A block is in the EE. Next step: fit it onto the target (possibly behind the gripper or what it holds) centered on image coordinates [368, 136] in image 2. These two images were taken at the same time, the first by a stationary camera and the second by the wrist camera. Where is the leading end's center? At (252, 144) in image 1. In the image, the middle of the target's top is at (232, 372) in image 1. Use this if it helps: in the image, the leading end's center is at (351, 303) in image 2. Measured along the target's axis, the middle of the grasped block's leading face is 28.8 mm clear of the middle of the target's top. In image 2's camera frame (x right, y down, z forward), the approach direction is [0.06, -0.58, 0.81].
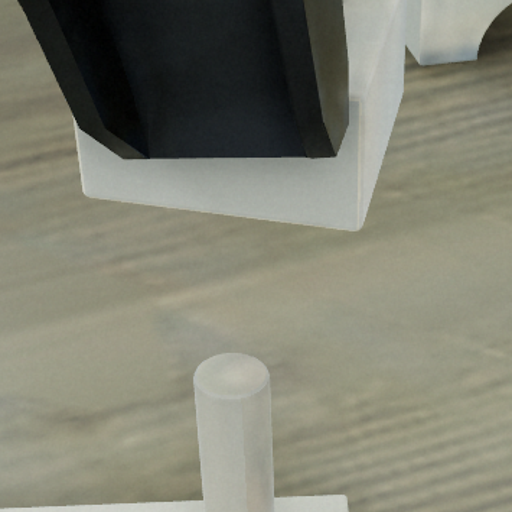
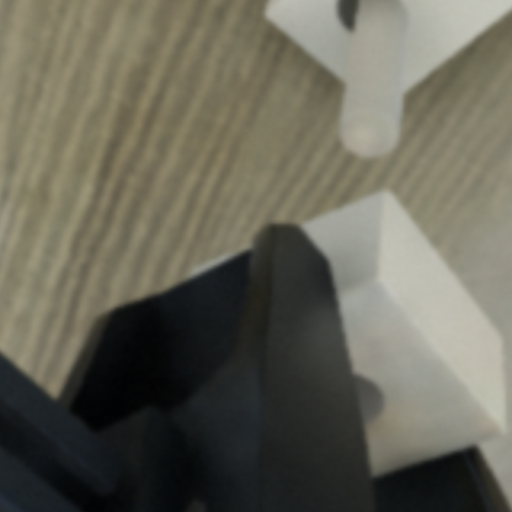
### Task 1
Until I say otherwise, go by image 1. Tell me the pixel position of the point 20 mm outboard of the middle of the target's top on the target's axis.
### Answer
(223, 230)
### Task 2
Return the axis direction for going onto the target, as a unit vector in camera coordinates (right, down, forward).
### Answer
[-0.07, 0.71, 0.70]
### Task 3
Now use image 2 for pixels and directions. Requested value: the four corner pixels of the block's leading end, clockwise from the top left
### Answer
(189, 267), (386, 183), (507, 338), (321, 403)
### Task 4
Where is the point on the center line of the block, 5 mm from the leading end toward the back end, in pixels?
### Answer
(347, 333)
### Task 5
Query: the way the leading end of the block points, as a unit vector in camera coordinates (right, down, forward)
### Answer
[0.06, -0.58, 0.81]
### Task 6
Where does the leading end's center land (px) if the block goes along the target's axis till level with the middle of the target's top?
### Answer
(367, 161)
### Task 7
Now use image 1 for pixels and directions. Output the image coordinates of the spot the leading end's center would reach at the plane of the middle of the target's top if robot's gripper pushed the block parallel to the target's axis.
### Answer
(261, 355)
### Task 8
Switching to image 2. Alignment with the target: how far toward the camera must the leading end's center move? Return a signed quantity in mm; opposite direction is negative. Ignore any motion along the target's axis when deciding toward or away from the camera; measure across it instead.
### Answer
+4.8
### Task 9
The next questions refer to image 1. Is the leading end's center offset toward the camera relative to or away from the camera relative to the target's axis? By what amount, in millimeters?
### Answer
Away, 3.2 mm
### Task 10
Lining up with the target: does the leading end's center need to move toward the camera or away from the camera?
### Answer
Toward
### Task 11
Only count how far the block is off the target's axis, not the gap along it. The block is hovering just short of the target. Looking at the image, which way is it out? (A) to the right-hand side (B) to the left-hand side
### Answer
A
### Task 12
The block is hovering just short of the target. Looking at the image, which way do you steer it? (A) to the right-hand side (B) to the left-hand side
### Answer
B
